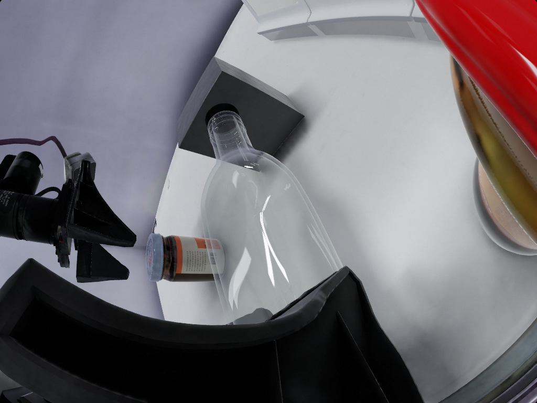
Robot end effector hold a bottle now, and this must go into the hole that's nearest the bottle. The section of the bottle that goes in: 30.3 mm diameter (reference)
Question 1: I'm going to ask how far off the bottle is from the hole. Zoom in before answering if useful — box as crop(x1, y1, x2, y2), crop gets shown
crop(140, 80, 320, 260)
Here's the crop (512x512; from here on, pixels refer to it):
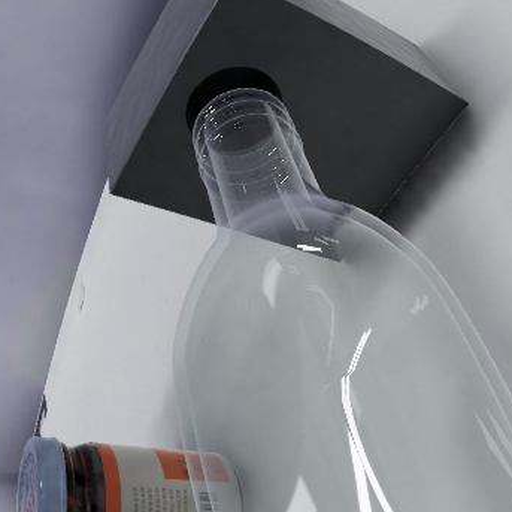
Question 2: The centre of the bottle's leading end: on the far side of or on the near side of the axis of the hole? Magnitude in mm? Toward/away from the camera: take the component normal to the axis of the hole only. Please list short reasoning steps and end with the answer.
Leading end at (239, 126), hole at (234, 110)
Gap along the axis ≈ 10.3 mm
Pushed straight in, it lands at (234, 110)
Its miss has a component of 0.6 px to the near side
Scale that way ≈ 2.65 px/mm
Offset = 0.6 / 2.65 = 0.2 mm
So: 0.2 mm to the near side
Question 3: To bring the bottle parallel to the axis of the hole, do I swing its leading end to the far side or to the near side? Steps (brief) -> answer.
If it were straight, the bottle would be seen about 33° from end-on
It's seen about 38° from end-on
Its rear end leans 38 - 33 = 5° to the far side, so its leading end points to the near side
So: far side
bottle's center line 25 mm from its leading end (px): (258, 178)
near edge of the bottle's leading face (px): (226, 89)
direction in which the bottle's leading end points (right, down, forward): [-0.33, -0.80, 0.51]
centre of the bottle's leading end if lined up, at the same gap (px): (240, 126)
